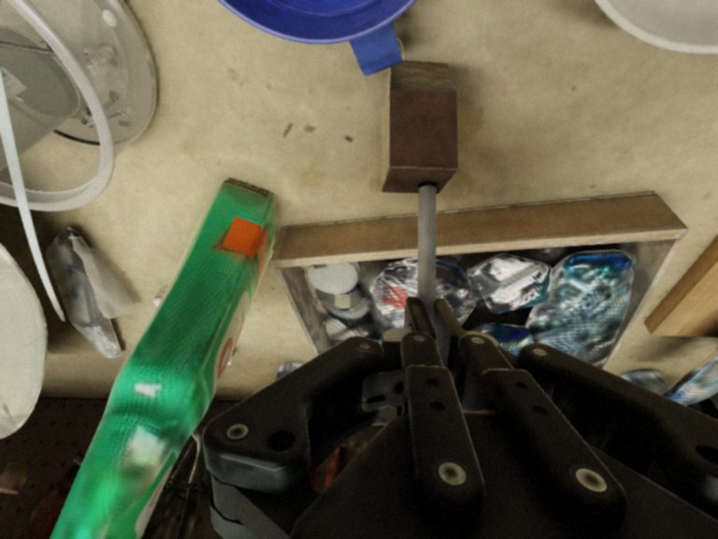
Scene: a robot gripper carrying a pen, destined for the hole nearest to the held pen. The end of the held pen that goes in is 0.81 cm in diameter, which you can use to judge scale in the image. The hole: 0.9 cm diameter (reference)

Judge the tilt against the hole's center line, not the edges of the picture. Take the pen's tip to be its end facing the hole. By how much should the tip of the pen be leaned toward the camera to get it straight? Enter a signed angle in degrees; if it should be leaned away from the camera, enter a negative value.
4°
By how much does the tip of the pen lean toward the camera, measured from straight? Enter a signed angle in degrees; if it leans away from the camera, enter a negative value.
-4°
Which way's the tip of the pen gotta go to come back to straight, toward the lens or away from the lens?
Toward
